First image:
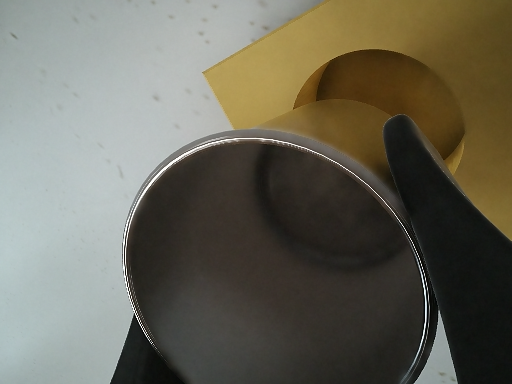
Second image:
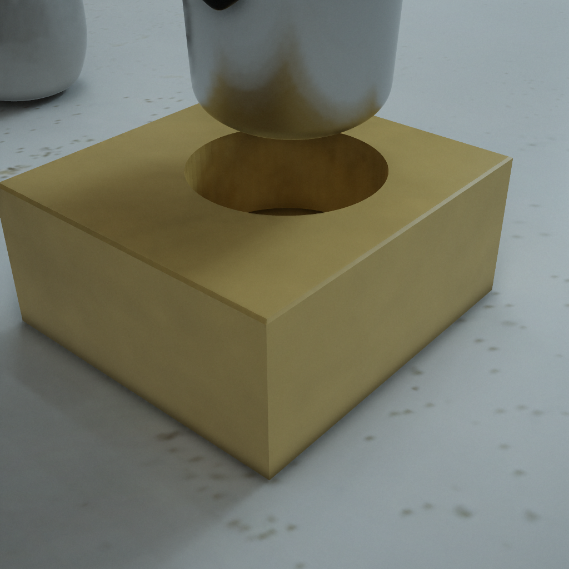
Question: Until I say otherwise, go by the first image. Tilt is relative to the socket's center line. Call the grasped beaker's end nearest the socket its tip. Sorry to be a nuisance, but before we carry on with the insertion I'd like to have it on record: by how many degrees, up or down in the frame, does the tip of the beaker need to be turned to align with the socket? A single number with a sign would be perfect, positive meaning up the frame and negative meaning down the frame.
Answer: +11°

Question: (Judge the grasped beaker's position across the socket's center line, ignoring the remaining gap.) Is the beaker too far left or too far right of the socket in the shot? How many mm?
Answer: Left, 5.6 mm

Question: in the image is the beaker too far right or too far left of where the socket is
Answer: too far left

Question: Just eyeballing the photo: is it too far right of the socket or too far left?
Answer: It's too far left.

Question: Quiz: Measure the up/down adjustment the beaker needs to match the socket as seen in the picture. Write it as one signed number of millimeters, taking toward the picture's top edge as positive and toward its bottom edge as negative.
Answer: +11.8 mm

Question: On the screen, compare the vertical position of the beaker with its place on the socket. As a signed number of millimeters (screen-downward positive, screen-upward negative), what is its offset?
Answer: +11.8 mm

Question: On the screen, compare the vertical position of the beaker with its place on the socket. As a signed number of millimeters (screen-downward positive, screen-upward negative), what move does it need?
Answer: -11.8 mm

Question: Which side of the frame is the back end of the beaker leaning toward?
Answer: Right

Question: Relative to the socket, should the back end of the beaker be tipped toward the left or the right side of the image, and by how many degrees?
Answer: Toward the left side, 3 degrees

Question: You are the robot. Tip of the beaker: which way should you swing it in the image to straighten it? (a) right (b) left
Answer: a
